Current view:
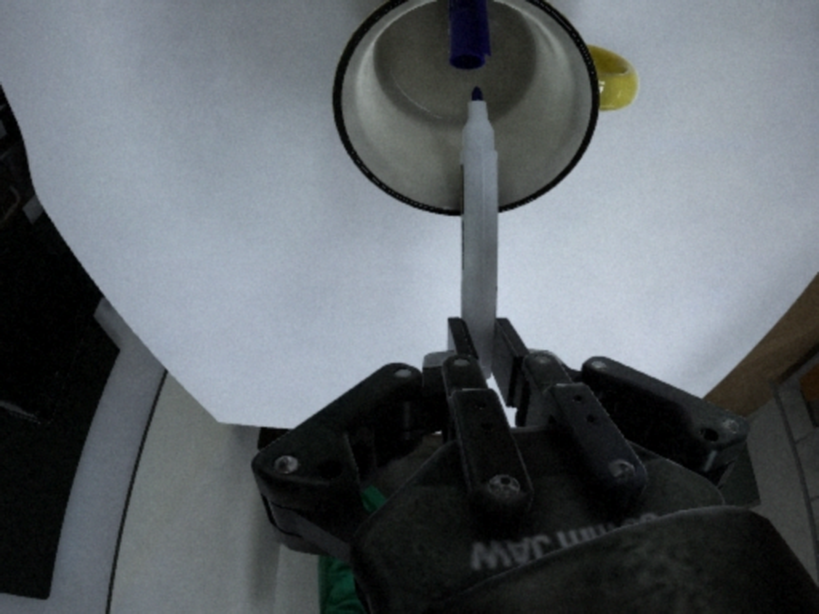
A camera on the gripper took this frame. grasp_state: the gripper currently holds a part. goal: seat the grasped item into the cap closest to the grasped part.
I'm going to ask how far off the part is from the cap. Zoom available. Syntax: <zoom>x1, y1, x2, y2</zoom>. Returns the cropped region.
<zoom>380, 10, 540, 170</zoom>
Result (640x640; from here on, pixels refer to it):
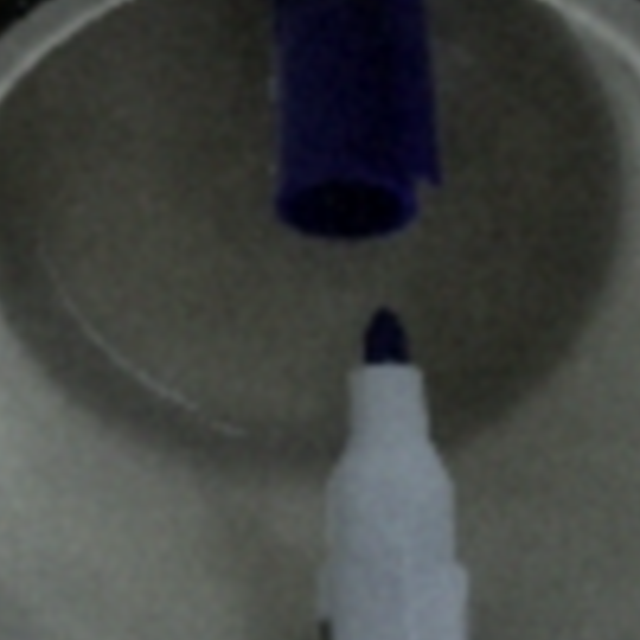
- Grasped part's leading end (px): (383, 307)
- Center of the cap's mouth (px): (345, 209)
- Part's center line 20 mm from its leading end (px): (390, 489)
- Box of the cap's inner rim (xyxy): [284, 180, 405, 237]
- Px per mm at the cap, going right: 9.2
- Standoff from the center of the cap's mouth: 15.6 mm
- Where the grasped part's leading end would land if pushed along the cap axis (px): (379, 183)
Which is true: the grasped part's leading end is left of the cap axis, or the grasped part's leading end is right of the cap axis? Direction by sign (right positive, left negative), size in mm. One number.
3.8
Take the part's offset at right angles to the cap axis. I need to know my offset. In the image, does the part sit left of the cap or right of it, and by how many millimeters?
Right of it, 3.8 mm
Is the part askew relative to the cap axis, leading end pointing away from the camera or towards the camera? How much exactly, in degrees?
7° towards
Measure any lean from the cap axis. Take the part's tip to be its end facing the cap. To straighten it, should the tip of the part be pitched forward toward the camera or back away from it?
The tip should be pitched back away from the camera.
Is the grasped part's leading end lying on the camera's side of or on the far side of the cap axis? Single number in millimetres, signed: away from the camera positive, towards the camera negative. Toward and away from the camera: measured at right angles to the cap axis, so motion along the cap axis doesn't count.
-5.9
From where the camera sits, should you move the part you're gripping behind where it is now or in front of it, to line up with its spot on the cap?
Behind
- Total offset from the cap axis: 7.0 mm
